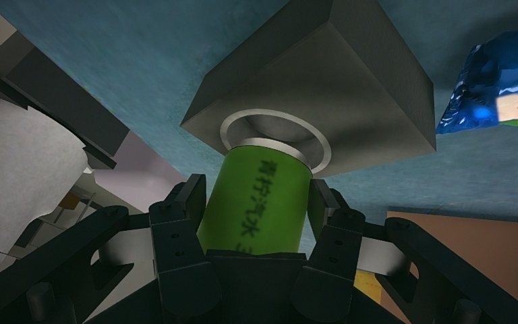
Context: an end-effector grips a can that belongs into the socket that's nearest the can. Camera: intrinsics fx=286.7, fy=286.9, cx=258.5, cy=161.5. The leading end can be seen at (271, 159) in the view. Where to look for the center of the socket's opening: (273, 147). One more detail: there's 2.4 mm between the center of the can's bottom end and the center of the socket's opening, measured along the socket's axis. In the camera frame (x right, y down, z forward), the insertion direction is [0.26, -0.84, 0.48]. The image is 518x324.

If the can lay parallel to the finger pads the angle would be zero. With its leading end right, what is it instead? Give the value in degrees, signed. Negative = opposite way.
+14

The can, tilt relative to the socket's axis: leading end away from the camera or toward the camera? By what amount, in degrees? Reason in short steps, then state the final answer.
If it were straight, the can would be seen about 60° from end-on
It's seen about 64° from end-on
Its back end leans 64 - 60 = 4° away from the camera, so its leading end points toward the camera
=> toward, 4°

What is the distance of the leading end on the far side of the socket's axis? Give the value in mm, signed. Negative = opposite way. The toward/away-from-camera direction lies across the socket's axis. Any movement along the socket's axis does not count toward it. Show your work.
Leading end at (271, 159), socket at (273, 147)
Gap along the axis ≈ 2.4 mm
Pushed straight in, it lands at (272, 156)
Its miss has a component of 8.9 px away from the camera
Scale that way ≈ 0.86 px/mm
Offset = 8.9 / 0.86 = 10.3 mm
=> +10.3

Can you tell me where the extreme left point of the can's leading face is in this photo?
(233, 148)

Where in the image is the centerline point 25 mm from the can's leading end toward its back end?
(260, 196)

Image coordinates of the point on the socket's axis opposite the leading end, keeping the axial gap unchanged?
(272, 151)
